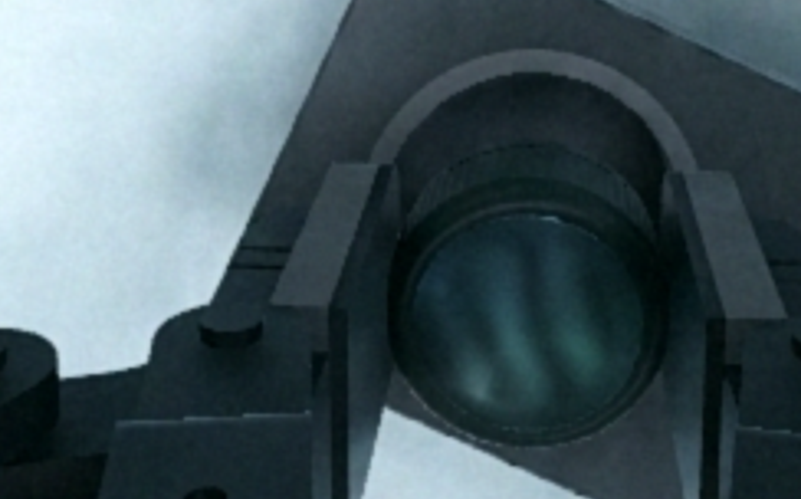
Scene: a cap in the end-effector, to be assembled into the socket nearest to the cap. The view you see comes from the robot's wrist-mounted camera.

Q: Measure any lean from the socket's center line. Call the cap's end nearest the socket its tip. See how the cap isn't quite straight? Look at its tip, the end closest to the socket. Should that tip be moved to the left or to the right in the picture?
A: Left
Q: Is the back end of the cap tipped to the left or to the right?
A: left
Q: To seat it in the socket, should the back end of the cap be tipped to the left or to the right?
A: right
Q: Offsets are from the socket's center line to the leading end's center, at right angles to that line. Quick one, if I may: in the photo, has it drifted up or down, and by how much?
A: Down, 3.2 mm
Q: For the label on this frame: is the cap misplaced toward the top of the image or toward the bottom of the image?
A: Bottom
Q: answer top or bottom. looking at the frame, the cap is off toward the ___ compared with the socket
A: bottom
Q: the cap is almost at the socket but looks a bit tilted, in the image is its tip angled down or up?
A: its tip is angled up.
